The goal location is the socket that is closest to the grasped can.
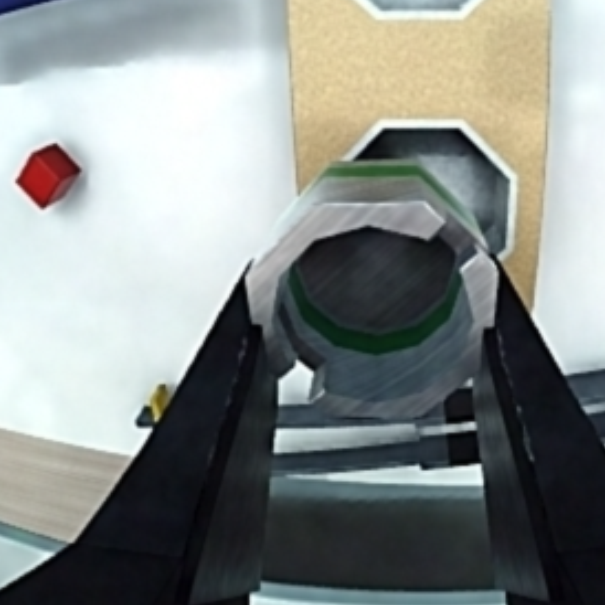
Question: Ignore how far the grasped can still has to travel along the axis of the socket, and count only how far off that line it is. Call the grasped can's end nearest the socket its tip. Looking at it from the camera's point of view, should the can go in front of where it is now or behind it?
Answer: front
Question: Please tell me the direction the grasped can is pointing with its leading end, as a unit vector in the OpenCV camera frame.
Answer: [0.02, -0.39, 0.92]
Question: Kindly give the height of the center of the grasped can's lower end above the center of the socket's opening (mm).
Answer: 18.0 mm
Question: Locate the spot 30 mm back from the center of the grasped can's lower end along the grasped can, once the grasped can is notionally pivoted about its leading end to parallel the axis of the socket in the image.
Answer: (370, 322)
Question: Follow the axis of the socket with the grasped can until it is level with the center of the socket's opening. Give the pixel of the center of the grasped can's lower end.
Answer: (379, 225)
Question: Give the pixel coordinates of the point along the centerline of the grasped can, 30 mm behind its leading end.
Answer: (371, 322)
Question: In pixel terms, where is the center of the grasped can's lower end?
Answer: (376, 253)
